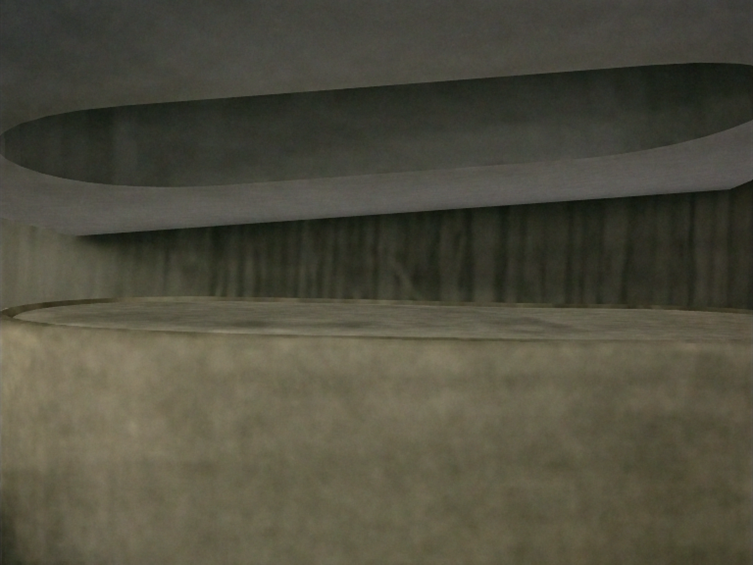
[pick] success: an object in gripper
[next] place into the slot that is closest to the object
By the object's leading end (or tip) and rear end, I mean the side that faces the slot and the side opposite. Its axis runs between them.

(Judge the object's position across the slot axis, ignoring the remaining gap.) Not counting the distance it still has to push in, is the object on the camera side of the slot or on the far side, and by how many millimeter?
On the camera side, 7 mm.
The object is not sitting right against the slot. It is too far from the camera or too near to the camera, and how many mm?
Too near to the camera, by 7 mm.
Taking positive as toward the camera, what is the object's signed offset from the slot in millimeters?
+7 mm
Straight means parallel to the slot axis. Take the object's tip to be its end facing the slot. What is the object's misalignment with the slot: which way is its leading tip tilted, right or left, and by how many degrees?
Right, 5 degrees
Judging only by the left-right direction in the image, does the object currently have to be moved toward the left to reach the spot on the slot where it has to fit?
Yes
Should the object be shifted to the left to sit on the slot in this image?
Yes
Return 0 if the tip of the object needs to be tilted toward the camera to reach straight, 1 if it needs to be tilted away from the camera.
1
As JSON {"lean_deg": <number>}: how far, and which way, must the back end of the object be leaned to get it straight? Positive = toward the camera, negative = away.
{"lean_deg": 6}
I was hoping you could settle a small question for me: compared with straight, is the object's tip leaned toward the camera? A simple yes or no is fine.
Yes
